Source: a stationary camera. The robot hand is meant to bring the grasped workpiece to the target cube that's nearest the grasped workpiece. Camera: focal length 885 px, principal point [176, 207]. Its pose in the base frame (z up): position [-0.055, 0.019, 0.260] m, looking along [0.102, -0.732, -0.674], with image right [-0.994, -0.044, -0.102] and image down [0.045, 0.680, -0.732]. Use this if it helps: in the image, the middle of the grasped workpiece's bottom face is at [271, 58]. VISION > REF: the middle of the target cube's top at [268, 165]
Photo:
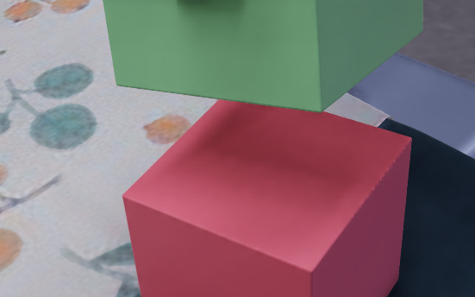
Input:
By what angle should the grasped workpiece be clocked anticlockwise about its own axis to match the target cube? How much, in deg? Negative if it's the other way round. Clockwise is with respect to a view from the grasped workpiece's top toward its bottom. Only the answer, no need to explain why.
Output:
-1

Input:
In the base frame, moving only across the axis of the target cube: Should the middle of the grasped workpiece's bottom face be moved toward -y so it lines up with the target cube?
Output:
no

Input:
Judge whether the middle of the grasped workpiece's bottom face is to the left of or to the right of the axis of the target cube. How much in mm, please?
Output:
2.4 mm right

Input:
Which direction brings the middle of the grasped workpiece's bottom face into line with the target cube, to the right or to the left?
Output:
left

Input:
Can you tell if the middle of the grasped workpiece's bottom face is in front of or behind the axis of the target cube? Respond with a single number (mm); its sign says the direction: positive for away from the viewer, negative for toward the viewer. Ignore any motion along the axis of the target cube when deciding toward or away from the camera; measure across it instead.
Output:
10.2

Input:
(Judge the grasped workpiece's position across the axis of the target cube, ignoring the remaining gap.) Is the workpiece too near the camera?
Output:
No

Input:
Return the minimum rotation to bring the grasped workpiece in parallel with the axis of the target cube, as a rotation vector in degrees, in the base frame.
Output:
[-15, -2, 0]

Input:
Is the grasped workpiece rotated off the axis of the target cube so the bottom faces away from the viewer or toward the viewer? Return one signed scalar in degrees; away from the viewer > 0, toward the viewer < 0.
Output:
-15

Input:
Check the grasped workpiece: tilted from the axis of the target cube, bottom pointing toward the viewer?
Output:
yes

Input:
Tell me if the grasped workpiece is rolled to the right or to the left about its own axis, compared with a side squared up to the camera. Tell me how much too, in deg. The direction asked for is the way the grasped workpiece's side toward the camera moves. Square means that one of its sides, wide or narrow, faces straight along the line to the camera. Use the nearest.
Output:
32° left

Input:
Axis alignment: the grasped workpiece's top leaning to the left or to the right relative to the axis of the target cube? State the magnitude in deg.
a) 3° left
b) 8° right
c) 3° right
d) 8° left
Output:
a

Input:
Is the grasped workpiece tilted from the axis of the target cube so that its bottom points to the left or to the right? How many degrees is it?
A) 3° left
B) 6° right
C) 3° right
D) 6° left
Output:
C

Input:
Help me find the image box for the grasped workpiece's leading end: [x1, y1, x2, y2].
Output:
[114, 18, 424, 113]

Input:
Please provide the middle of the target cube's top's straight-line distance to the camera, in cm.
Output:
29.3 cm

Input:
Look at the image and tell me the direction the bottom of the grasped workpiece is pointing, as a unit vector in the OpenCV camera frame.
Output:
[0.13, 0.88, 0.46]

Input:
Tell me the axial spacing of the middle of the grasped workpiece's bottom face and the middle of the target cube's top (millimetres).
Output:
34.6

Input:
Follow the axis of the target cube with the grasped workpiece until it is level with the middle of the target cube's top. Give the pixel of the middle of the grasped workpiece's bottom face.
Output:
[274, 145]
